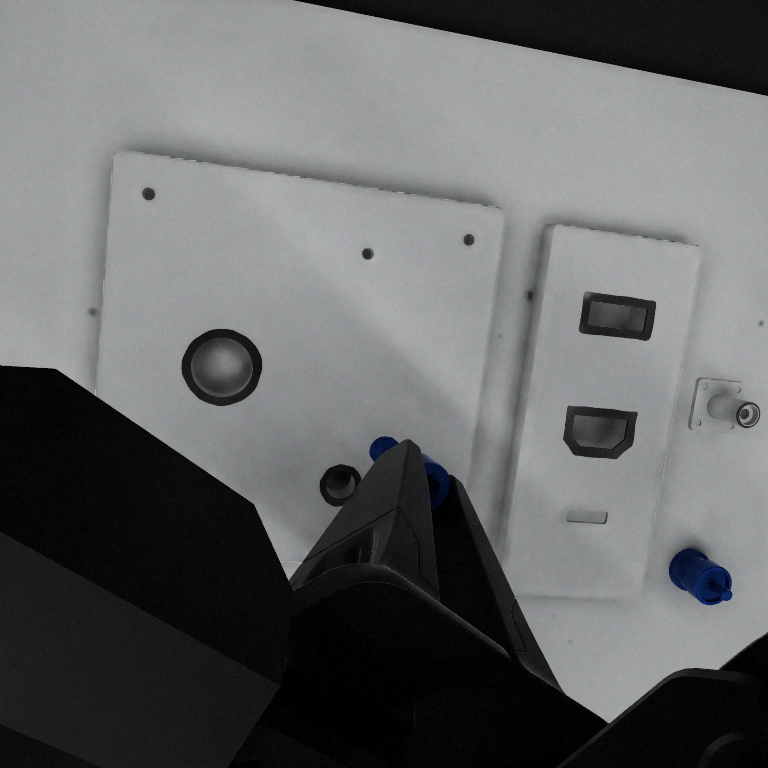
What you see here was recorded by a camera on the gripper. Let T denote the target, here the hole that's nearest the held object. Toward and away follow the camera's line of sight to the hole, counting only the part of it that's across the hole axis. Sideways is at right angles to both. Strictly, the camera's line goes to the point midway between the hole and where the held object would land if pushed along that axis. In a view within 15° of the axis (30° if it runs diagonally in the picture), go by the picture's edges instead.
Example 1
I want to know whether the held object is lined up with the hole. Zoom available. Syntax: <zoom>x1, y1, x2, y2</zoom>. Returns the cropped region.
<zoom>280, 330, 490, 540</zoom>
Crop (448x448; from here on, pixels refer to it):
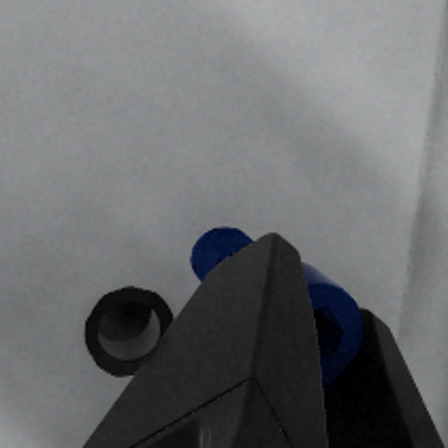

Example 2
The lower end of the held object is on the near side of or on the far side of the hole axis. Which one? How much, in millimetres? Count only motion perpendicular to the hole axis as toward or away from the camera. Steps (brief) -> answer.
Leading end at (220, 255), hole at (129, 331)
Gap along the axis ≈ 18.2 mm
Pushed straight in, it lands at (197, 224)
Its miss has a component of 58.6 px to the near side
Scale that way ≈ 6.87 px/mm
Offset = 58.6 / 6.87 = 8.5 mm
=> 8.5 mm to the near side

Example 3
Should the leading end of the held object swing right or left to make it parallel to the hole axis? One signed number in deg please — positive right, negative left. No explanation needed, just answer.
7

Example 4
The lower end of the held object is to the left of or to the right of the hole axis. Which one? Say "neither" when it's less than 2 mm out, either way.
right
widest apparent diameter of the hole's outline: 63 px
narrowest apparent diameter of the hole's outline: 60 px
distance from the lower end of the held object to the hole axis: 17.8 mm
